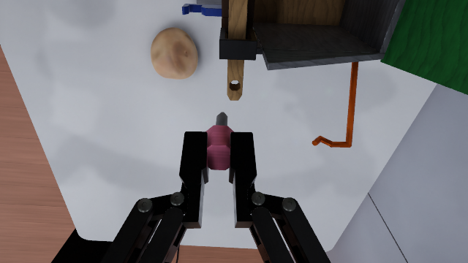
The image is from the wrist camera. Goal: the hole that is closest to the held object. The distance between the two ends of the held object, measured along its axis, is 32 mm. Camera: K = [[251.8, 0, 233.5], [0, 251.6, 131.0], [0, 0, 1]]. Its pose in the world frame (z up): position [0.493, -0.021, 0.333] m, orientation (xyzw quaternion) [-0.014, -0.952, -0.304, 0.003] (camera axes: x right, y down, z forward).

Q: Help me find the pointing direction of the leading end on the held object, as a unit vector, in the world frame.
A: [-0.02, 0.01, -1.00]
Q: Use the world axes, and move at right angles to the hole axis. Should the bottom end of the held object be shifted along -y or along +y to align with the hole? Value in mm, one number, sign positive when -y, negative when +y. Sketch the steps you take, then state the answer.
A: Move right ≈ 6.4 mm, along [-1.00, 0.04, 0.00]
Move to the far side ≈ 0.7 mm, along [0.04, 1.00, 0.00]
y: 6.4 × 0.04 + 0.7 × 1.0 = 1.0 mm
Answer: -1.0
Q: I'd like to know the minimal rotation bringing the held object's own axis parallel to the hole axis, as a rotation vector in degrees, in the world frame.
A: [-1, -1, 0]
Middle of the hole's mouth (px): [235, 85]
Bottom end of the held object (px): [222, 113]
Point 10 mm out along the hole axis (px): [235, 93]
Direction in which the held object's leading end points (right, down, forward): [0.01, -0.57, 0.82]
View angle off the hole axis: 25°
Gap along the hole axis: 32.2 mm
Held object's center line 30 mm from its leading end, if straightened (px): [220, 155]
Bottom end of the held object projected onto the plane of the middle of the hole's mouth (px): [223, 84]
